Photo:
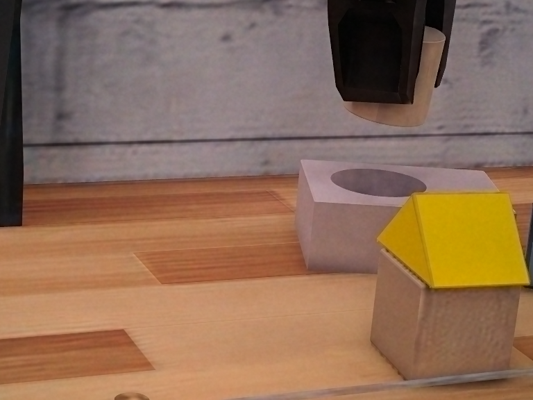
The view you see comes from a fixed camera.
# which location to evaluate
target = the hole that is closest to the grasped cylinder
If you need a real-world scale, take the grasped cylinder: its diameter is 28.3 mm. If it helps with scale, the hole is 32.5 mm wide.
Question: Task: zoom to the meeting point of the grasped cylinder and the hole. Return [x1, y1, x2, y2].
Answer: [300, 60, 470, 230]
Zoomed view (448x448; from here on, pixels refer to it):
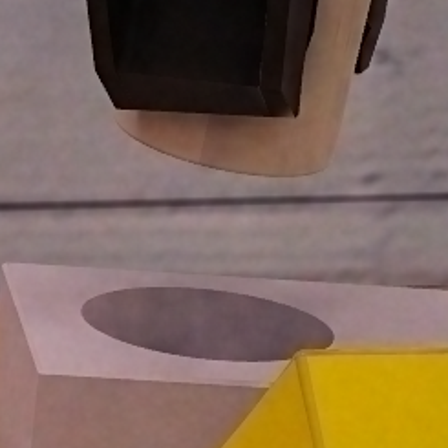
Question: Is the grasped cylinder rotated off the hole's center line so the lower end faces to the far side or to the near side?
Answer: Far side
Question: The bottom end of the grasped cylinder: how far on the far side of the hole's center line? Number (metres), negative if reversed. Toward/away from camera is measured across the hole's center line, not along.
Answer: 0.0008
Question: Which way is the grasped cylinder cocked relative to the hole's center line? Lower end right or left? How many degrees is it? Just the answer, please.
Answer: 6 degrees left
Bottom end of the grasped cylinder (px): [222, 138]
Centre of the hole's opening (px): [207, 323]
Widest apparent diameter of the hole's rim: 254 px
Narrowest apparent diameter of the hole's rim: 70 px
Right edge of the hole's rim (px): [334, 337]
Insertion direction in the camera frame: [-0.09, 0.95, 0.29]
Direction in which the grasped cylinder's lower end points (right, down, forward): [-0.18, 0.92, 0.35]
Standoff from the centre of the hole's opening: 0.0241 m
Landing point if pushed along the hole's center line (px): [201, 320]
